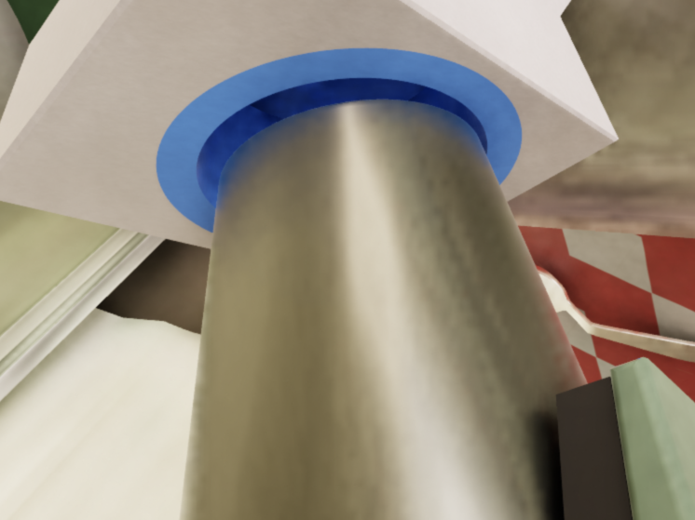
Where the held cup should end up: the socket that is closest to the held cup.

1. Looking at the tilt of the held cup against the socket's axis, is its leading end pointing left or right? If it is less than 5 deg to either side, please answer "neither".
neither
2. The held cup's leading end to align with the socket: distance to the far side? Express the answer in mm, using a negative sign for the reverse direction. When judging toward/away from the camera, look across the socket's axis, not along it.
4.7
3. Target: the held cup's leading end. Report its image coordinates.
(354, 177)
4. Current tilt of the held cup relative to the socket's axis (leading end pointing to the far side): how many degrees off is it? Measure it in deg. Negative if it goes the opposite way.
-2
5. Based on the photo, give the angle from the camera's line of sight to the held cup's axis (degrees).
61 deg
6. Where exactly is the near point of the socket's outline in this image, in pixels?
(336, 79)
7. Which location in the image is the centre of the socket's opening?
(346, 172)
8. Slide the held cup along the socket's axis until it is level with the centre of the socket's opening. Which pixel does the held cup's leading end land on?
(352, 160)
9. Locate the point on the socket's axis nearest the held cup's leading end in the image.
(348, 189)
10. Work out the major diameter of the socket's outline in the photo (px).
292 px
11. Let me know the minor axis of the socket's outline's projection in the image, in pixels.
158 px
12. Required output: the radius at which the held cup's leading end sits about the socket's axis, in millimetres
4.9 mm
